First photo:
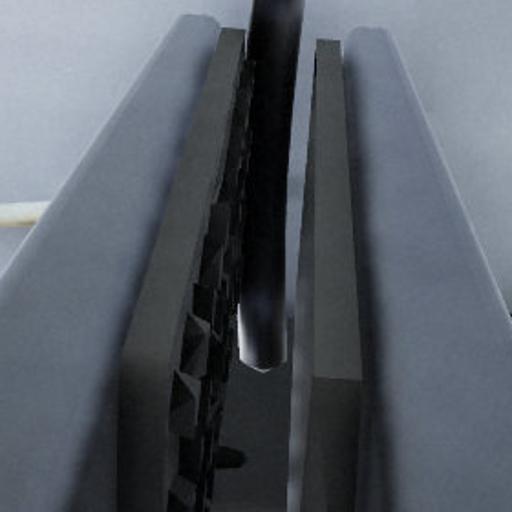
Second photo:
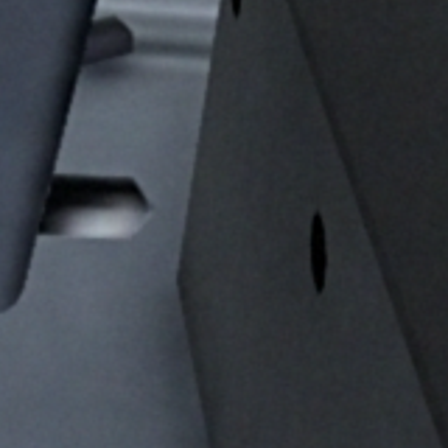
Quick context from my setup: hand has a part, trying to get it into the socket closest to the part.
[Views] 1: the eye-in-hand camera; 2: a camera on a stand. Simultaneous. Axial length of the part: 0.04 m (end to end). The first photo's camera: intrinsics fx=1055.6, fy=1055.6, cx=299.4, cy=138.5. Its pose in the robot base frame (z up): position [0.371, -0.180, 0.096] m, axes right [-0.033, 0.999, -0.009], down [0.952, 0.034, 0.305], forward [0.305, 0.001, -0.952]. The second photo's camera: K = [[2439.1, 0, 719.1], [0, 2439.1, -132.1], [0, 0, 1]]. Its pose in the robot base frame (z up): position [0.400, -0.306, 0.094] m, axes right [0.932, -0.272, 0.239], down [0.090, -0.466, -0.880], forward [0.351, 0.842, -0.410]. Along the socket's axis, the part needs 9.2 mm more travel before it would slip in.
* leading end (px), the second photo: x=156, y=210
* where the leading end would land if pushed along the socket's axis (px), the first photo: x=259, y=456
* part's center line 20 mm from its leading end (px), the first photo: x=270, y=175
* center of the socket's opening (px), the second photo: x=318, y=252
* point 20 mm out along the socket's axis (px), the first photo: x=219, y=267
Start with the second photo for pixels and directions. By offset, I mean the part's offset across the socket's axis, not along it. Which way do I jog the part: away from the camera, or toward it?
toward
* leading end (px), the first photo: x=261, y=372
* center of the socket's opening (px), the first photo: x=217, y=457
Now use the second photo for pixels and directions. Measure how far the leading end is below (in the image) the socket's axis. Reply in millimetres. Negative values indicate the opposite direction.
-2.1
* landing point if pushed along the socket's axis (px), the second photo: x=308, y=216
